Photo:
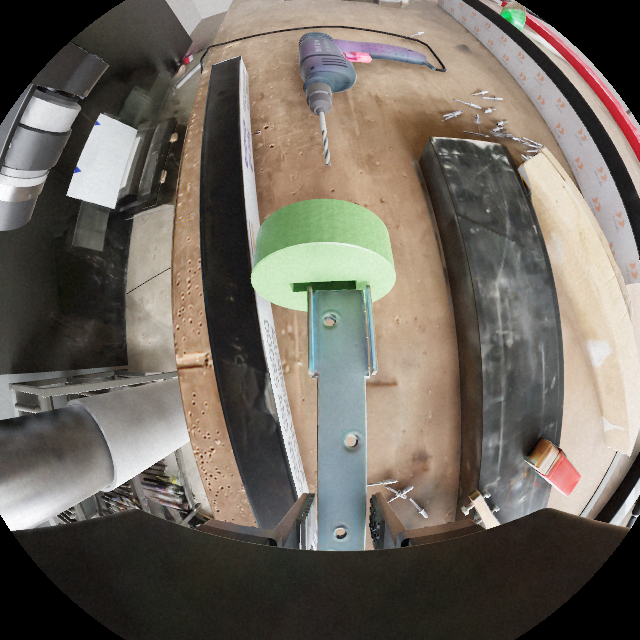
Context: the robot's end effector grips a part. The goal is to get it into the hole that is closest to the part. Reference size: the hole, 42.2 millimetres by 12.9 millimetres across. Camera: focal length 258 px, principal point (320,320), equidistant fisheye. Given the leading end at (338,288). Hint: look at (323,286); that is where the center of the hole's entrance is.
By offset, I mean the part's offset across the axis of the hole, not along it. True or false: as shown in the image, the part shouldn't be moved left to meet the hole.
False
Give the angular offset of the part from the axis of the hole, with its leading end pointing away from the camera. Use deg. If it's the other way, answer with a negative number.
4
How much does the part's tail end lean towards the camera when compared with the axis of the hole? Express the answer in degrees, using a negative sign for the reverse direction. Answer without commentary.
4
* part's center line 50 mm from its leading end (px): (341,365)
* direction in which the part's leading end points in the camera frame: [-0.01, -0.91, 0.40]
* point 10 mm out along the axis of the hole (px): (323,300)
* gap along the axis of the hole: 2.2 mm
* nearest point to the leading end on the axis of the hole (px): (323,289)
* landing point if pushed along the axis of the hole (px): (338,285)
